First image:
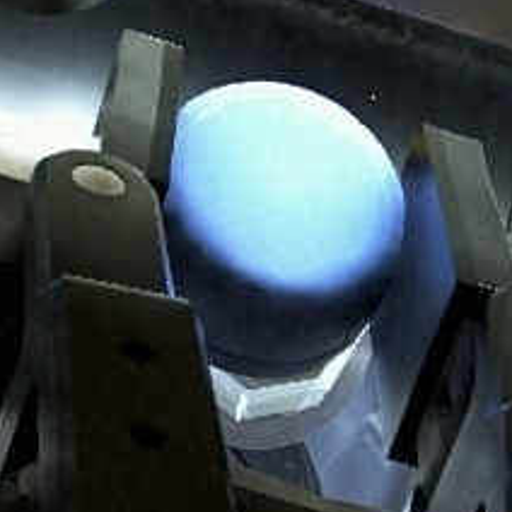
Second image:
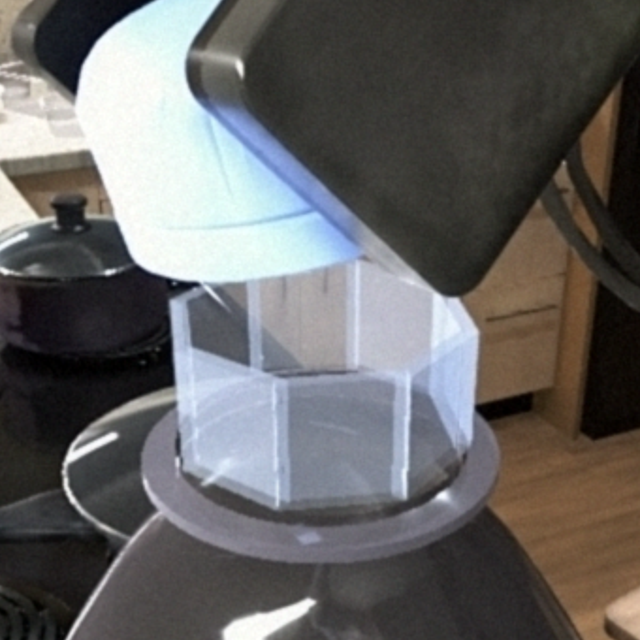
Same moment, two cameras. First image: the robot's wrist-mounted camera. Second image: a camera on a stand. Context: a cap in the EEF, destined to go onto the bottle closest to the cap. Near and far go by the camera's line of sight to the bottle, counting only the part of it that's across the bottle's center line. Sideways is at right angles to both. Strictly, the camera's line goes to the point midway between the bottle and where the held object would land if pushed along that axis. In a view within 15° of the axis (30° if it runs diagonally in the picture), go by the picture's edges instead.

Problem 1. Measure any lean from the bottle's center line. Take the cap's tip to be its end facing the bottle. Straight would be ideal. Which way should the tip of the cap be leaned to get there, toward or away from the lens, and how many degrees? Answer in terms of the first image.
Away from the lens, 16°
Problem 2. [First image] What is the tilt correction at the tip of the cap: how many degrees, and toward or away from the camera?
16° away from the camera
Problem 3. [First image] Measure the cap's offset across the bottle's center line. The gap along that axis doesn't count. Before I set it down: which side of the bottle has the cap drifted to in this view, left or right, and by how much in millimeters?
Left, 3.6 millimeters
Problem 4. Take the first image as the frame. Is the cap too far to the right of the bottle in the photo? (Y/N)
N
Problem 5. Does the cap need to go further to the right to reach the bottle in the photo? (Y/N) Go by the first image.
Y
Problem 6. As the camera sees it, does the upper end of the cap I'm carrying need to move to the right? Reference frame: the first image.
No
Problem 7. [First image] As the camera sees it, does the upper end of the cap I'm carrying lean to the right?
Yes
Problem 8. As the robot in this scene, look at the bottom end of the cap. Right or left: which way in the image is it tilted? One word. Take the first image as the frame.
left
